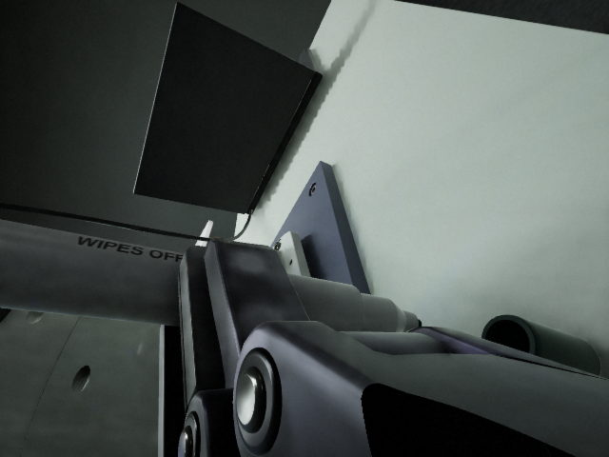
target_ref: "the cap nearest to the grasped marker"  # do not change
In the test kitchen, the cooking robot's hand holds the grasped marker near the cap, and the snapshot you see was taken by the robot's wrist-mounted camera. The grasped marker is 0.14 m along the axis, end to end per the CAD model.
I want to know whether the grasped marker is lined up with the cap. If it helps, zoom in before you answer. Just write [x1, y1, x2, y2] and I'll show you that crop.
[320, 207, 570, 457]
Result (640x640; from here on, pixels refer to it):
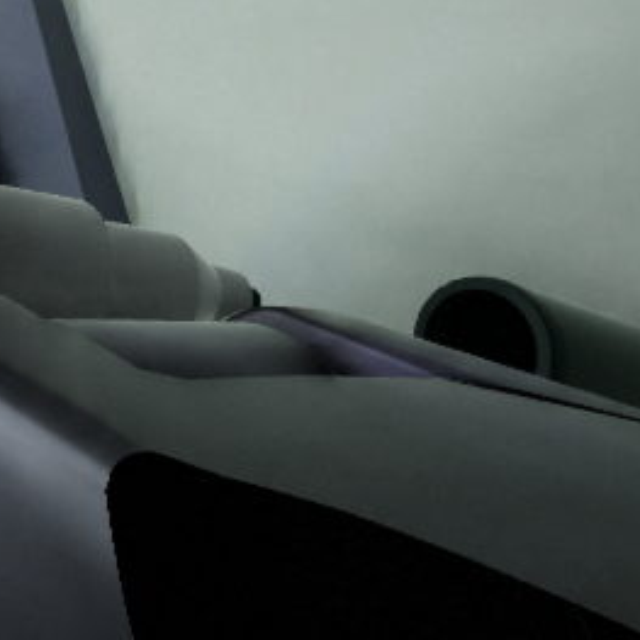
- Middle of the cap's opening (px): (477, 348)
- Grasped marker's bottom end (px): (256, 301)
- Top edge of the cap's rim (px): (485, 289)
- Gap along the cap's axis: 16.6 mm
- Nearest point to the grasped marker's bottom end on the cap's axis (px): (377, 320)
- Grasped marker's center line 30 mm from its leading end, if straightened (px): (66, 249)
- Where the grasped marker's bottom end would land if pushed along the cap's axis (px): (346, 325)

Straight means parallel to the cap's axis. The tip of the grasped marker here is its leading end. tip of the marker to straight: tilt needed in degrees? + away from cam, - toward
-3°

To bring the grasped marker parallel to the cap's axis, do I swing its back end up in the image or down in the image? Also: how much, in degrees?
Up, 5 deg

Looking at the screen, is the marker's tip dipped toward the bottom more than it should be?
No

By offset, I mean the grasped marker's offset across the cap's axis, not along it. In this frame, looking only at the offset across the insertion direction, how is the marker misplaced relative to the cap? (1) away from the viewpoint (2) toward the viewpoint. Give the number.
1
